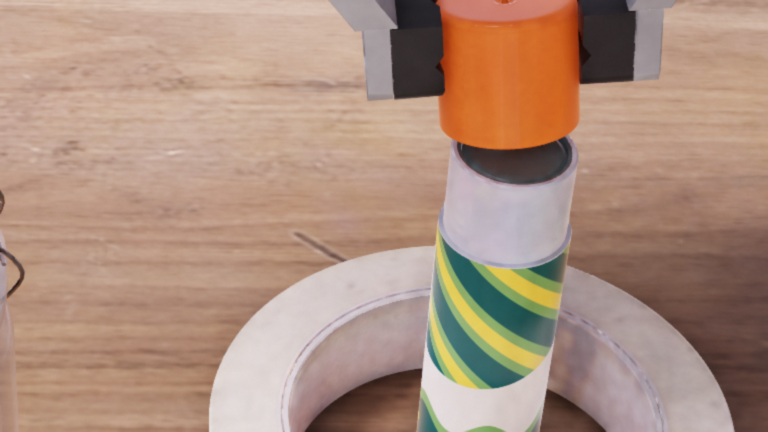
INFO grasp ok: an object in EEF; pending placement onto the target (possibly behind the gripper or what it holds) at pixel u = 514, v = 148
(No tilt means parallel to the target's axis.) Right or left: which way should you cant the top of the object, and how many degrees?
Right, 8.6 degrees
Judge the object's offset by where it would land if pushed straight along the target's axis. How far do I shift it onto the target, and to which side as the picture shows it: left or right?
2 mm to the right
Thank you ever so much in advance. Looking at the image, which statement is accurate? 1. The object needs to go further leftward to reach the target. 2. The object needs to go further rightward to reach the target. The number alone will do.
2
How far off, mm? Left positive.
2 mm
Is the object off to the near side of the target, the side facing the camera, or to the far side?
far
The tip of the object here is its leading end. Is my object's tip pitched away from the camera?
No.
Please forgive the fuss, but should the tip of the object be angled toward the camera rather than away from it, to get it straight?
No
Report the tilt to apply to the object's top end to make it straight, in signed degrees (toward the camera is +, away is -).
+10.8°
